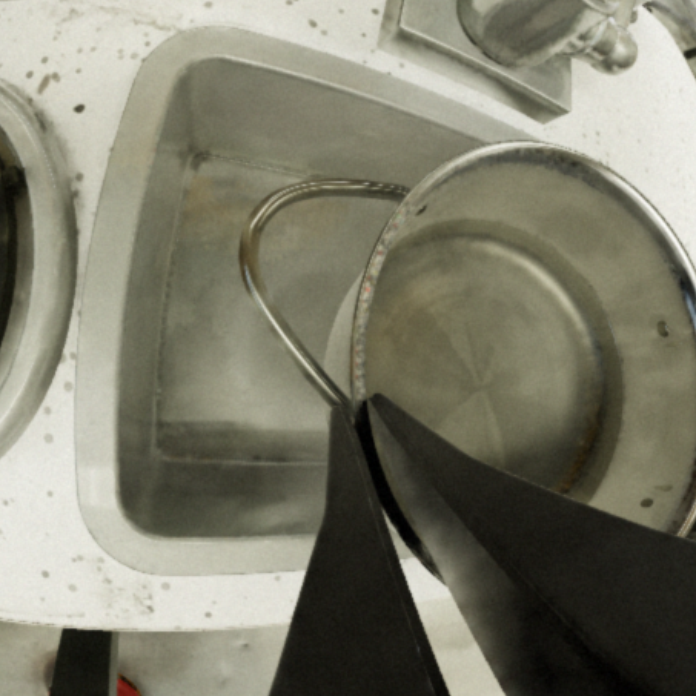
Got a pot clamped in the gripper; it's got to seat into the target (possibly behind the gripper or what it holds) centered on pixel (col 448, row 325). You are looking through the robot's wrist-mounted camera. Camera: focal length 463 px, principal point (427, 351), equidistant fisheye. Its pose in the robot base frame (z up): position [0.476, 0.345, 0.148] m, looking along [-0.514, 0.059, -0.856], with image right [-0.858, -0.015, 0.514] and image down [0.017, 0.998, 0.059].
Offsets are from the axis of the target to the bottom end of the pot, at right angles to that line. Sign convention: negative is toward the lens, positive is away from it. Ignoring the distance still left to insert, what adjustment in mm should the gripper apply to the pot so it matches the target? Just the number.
-9

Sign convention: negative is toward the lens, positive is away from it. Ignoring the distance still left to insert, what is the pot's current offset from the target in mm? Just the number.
9

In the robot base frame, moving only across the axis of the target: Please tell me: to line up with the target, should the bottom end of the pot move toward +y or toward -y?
-y

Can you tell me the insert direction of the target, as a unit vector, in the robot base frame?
[0.00, 0.00, -1.00]

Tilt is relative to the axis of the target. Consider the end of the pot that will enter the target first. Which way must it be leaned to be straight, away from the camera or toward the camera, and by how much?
Toward the camera, 7.8°

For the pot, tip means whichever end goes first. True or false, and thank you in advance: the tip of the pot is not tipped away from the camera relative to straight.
False

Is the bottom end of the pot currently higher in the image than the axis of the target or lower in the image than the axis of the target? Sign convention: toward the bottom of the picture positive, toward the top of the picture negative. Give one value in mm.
22

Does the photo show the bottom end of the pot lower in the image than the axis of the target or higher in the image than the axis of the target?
Lower

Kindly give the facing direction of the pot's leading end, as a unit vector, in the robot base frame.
[-0.11, 0.21, -0.97]

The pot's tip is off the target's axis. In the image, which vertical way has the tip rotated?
Down

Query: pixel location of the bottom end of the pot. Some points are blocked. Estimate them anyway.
(480, 389)

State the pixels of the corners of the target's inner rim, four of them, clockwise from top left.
(185, 51), (629, 210), (601, 495), (121, 536)

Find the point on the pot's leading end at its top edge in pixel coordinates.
(481, 254)

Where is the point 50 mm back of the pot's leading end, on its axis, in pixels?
(572, 374)

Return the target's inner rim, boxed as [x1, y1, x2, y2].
[121, 51, 629, 536]

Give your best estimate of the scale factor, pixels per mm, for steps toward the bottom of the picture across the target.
2.6

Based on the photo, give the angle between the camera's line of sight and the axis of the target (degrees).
33.5 degrees

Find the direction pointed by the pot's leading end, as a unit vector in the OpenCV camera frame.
[-0.41, 0.15, 0.90]

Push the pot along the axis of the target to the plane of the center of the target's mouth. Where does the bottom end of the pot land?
(459, 385)
